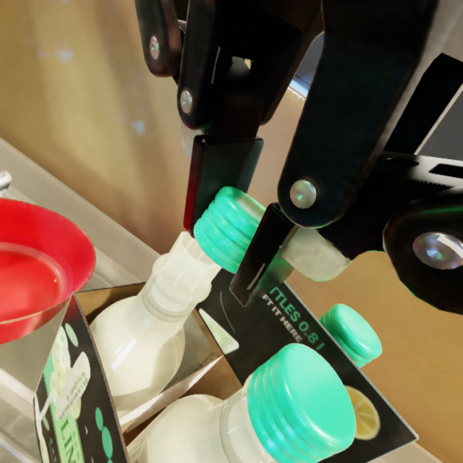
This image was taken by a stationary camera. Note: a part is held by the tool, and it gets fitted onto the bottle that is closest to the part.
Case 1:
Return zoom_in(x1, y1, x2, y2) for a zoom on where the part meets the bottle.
zoom_in(150, 190, 320, 360)
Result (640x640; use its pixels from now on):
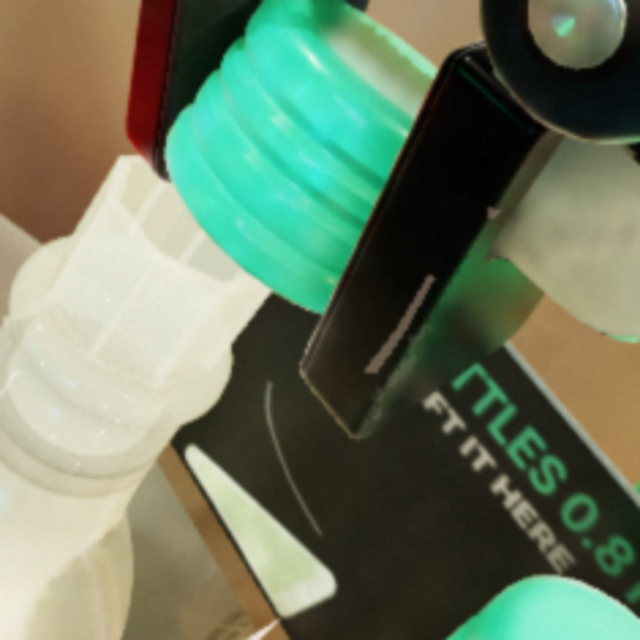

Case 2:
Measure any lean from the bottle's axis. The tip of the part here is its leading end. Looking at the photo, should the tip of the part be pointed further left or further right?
It should be pointed further right.

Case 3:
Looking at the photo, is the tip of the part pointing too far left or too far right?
It's pointing too far left.

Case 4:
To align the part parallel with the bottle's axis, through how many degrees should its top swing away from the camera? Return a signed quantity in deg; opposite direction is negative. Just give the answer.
-4.6

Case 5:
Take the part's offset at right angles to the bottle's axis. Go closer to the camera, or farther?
Farther.

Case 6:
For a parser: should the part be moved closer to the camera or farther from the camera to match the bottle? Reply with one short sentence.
It should be moved farther from the camera.

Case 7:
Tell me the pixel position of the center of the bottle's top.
(199, 218)

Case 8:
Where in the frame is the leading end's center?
(282, 219)

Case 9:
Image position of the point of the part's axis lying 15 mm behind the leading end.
(384, 94)

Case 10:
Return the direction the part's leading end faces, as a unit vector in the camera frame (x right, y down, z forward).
[-0.58, 0.74, 0.34]

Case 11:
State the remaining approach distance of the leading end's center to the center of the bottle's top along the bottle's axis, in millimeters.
8.6 mm

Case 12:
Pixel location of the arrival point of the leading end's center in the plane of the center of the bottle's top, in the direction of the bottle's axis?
(234, 283)
